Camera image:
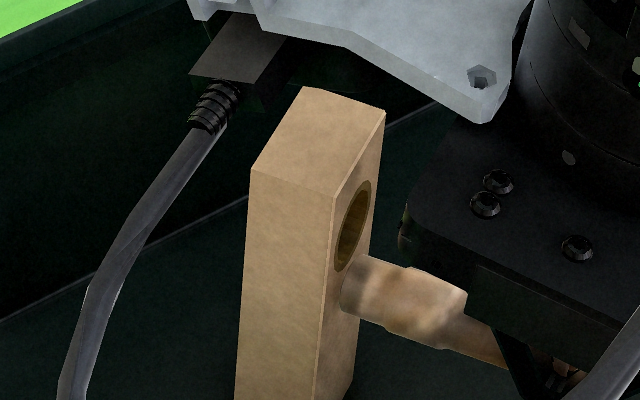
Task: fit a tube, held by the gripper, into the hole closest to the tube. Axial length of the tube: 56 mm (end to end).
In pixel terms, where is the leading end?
(349,281)
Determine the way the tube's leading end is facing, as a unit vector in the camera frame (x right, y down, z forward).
[-0.92, -0.32, 0.24]
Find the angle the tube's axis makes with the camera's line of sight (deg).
77.6
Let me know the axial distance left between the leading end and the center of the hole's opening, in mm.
4
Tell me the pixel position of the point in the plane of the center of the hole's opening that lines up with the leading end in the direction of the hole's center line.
(335,276)
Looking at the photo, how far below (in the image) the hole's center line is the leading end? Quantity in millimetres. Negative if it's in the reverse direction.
12
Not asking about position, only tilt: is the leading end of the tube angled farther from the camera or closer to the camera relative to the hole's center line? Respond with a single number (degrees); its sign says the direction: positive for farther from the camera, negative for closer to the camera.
1.0
